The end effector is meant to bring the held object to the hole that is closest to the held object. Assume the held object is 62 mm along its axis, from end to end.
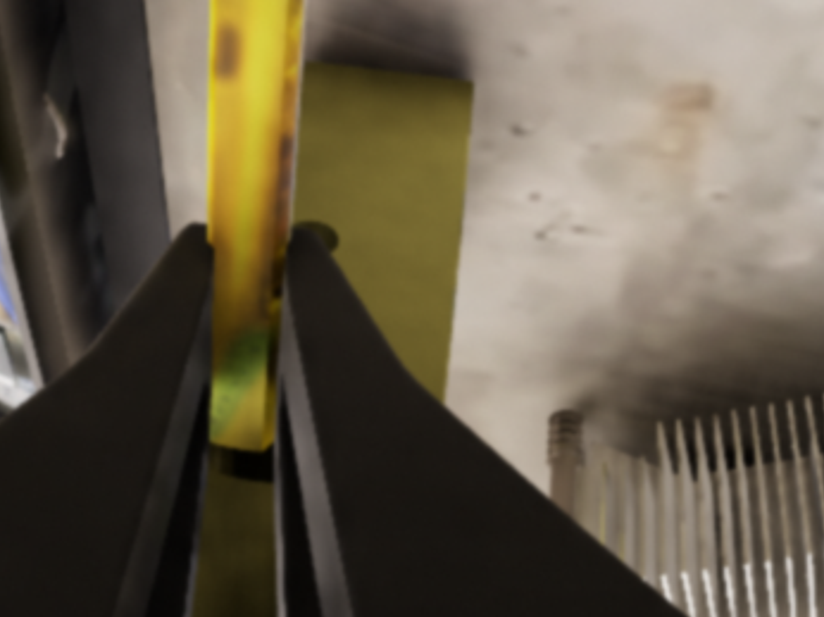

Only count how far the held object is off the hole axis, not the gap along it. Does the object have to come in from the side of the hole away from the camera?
Yes
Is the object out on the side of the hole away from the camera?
Yes
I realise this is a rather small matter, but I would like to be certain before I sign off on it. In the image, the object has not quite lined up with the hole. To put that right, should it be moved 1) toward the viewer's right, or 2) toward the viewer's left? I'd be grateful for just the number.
1
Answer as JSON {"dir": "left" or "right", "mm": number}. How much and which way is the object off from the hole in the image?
{"dir": "left", "mm": 1.6}
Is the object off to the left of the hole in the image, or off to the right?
It's off to the left.
